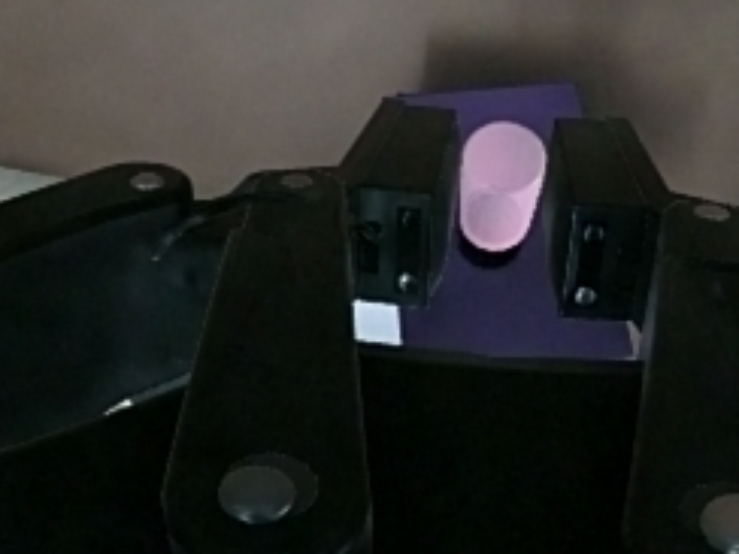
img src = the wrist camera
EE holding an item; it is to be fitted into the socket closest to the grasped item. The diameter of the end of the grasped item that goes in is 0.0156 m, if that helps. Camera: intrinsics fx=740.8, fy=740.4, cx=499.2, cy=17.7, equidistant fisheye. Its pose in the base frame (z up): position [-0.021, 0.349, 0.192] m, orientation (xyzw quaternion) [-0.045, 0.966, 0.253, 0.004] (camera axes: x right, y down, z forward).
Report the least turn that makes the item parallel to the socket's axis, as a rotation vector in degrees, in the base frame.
[1, 0, 0]
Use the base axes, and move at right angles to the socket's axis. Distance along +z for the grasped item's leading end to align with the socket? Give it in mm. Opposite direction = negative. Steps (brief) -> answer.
Move right ≈ -0.5 mm, along [-1.00, 0.03, 0.08]
Move farther from the camera ≈ 2.4 mm, along [-0.08, -0.41, -0.91]
z: -0.5 × 0.08 + 2.4 × -0.91 = -2.2 mm
So: -2.2
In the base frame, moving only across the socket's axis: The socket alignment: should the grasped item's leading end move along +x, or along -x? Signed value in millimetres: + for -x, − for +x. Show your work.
Move right ≈ -0.5 mm, along [-1.00, 0.03, 0.08]
Move farther from the camera ≈ 2.4 mm, along [-0.08, -0.41, -0.91]
x: -0.5 × -1.0 + 2.4 × -0.08 = 0.3 mm
So: -0.3
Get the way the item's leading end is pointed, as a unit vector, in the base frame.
[0.00, 0.91, -0.42]
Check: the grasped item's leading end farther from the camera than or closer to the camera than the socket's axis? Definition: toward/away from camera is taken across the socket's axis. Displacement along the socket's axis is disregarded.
closer
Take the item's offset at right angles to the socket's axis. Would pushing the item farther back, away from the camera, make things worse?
No
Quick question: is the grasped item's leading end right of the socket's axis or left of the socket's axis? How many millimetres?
0.5 mm right
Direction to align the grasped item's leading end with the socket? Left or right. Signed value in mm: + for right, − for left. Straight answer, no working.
-0.5
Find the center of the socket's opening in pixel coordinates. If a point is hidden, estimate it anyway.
(489, 237)
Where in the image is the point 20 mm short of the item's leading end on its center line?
(500, 183)
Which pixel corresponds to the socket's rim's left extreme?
(456, 232)
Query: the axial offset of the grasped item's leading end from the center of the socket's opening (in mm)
20.9
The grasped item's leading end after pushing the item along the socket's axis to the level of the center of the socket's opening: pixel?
(489, 247)
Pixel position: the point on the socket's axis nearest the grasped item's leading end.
(494, 207)
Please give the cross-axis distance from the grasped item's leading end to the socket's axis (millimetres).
2.5
